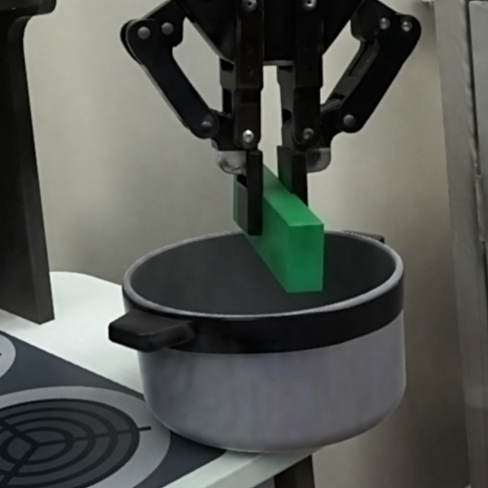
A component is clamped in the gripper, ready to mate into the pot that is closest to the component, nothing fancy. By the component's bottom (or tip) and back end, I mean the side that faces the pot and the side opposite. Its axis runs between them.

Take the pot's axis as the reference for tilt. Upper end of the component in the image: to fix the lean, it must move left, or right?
left
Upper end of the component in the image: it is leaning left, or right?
right
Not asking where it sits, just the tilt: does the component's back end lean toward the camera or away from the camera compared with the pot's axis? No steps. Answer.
toward
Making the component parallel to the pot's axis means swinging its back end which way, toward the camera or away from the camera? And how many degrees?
4° away
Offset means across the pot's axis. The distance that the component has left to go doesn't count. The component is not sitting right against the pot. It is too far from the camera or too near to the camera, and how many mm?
Too near to the camera, by 7.7 mm.
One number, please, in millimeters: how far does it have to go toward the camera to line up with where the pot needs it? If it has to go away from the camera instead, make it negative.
-7.7 mm
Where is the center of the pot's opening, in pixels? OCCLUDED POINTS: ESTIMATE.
(259, 266)
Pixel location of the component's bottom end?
(273, 251)
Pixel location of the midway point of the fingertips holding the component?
(272, 230)
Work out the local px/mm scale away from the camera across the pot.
0.7
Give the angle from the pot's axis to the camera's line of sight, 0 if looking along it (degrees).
72
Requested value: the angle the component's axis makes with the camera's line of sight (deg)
69
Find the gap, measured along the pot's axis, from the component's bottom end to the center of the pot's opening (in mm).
8.6
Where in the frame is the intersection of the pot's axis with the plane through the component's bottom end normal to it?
(257, 247)
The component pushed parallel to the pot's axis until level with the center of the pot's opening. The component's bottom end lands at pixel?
(275, 270)
